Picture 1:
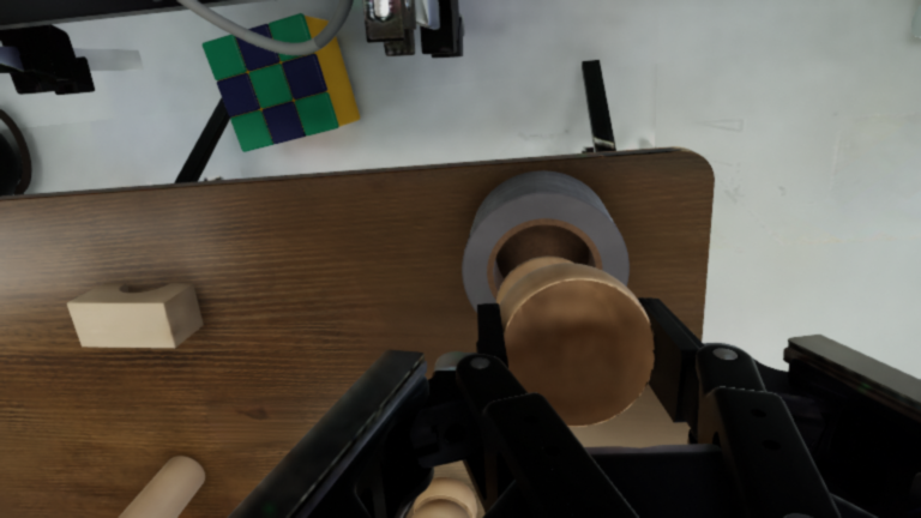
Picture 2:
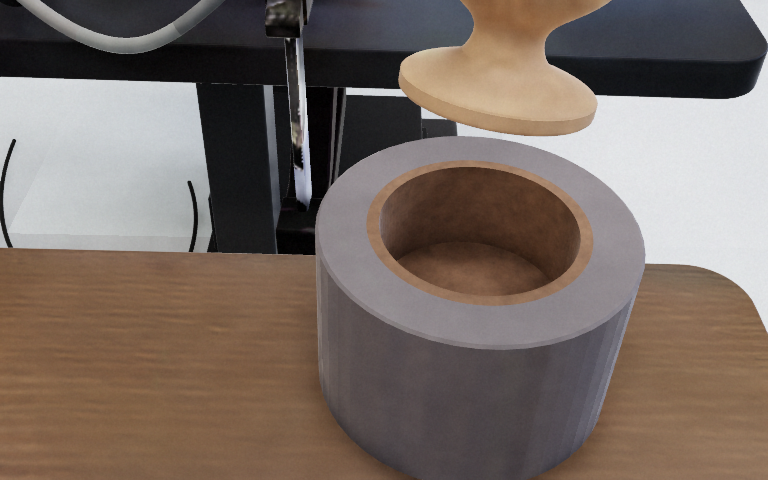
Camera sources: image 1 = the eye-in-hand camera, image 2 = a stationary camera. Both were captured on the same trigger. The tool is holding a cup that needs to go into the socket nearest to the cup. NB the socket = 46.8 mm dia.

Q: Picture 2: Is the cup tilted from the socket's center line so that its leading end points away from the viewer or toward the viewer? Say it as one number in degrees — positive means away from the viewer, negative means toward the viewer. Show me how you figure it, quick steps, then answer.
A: If it were straight, the cup would be seen about 59° from end-on
It's seen about 72° from end-on
Its tail end leans 72 - 59 = 13° away from the viewer, so its leading end points toward the viewer
So: -13
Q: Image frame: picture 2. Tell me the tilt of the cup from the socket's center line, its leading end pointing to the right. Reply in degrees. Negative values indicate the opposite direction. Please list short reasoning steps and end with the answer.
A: Leading end at (495, 98)
10 mm back along its center line: (505, 51)
If it were straight, that would be at (500, 55)
The difference has a component of 4.1 px to the right
At about 5.01 px/mm, that's 4.1 / 5.01 = 0.8 mm
Its tail end leans asin(0.8 / 10) = 5° that way, so its leading end points to the left
So: -5
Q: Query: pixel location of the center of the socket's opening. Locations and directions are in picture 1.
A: (544, 273)
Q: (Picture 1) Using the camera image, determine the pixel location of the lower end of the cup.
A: (546, 306)
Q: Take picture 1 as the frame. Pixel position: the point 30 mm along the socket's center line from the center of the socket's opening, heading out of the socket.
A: (546, 301)
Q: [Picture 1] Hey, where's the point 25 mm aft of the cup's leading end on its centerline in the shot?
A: (557, 323)
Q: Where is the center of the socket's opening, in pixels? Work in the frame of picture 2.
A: (479, 225)
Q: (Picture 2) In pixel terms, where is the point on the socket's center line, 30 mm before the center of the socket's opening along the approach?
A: (493, 116)
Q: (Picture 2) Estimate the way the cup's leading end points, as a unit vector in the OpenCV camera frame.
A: [-0.15, 0.87, 0.48]
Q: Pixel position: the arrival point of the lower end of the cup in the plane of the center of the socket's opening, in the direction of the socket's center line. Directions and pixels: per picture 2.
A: (478, 226)
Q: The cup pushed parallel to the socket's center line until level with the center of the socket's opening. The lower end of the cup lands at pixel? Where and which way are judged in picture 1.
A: (543, 273)
